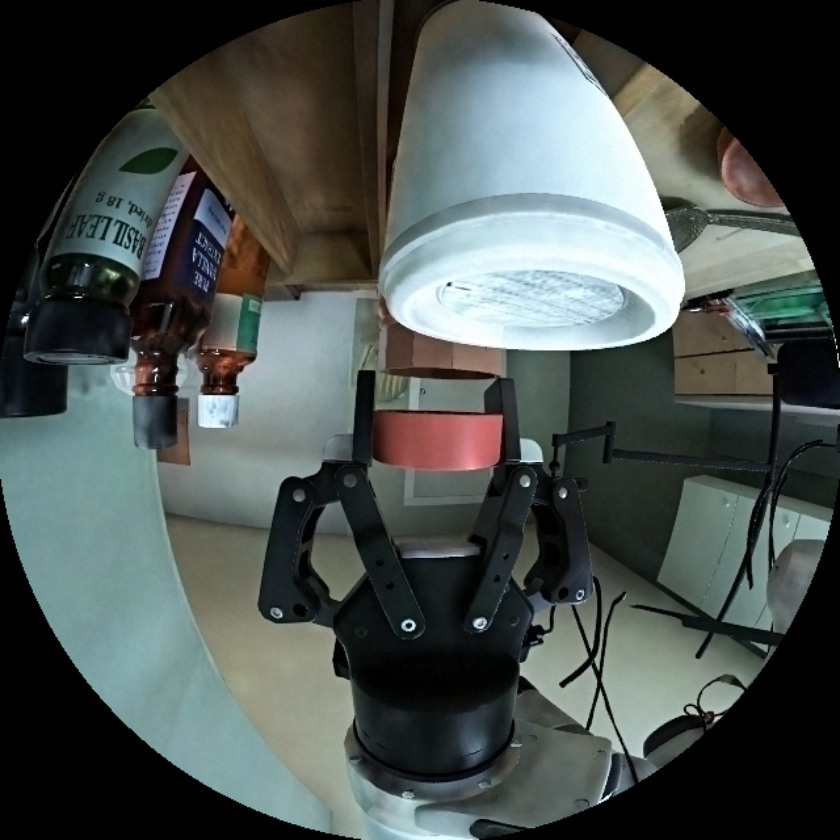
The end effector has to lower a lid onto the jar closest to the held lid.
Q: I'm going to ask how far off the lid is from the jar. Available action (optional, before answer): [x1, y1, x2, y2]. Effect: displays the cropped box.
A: [330, 300, 530, 500]
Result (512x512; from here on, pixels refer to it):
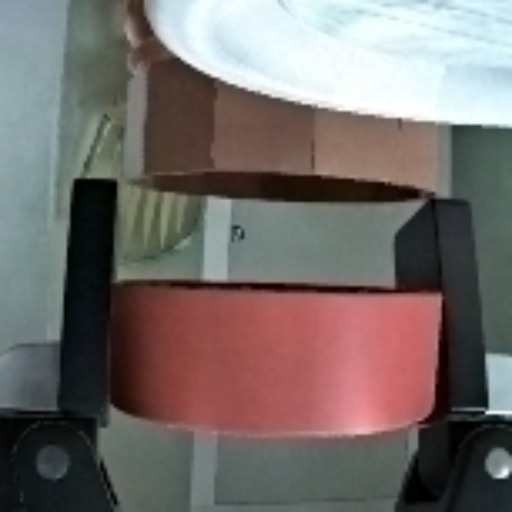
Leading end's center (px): (272, 285)
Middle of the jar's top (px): (280, 189)
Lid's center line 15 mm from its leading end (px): (269, 375)
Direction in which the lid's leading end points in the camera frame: [0.03, -1.00, -0.05]
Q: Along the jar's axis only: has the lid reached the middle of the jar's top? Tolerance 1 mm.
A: No
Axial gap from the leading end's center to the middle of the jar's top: 0.0155 m
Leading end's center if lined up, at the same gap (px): (276, 286)
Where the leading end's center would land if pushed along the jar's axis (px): (276, 192)
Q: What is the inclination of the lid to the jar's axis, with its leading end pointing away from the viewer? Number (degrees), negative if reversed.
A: +1
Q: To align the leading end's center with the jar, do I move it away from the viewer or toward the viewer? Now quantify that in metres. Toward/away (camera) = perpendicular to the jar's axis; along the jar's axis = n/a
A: Hard to tell from this view: somewhere between 0.0190 m toward and 0.0050 m away. A closer look or another angle would help.
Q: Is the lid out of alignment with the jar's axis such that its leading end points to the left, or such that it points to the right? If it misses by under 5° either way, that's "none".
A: none
